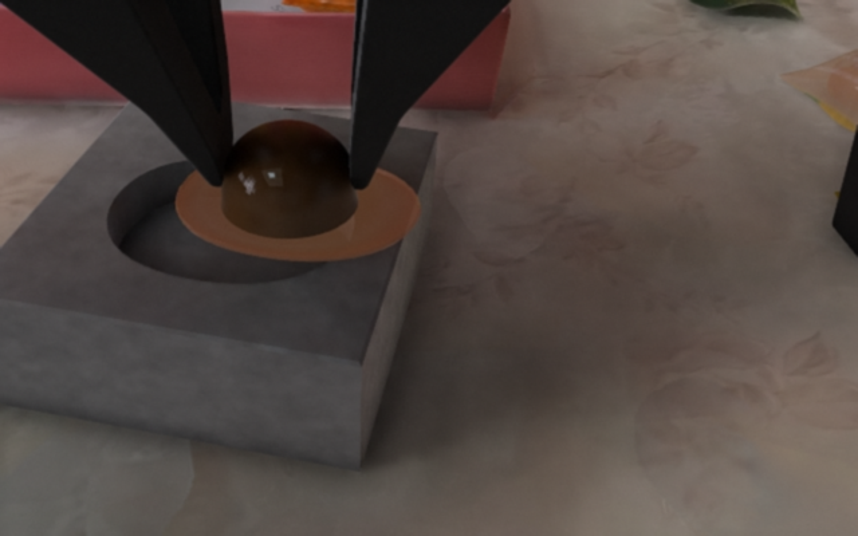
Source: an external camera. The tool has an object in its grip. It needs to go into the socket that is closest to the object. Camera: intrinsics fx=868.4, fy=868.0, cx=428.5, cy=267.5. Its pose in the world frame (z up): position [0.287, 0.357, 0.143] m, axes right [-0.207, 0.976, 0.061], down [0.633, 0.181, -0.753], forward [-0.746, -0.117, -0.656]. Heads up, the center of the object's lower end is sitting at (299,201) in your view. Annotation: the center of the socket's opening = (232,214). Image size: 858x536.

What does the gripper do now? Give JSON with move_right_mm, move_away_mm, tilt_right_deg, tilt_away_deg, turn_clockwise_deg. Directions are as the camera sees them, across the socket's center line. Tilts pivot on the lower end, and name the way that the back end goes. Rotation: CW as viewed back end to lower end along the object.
{"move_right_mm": -13.7, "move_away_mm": 2.6, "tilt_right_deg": -1, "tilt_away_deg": -5, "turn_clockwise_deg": 0}

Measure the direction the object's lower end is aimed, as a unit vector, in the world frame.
[0.08, 0.02, -1.00]

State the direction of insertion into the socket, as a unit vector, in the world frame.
[0.00, 0.00, -1.00]

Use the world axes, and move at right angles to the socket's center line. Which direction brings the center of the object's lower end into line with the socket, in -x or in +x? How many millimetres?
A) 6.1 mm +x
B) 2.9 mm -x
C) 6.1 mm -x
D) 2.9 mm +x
D
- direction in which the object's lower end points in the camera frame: [-0.06, 0.80, 0.59]
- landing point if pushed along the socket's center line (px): (300,217)
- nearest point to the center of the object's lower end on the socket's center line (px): (231,198)
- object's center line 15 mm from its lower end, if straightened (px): (296,139)
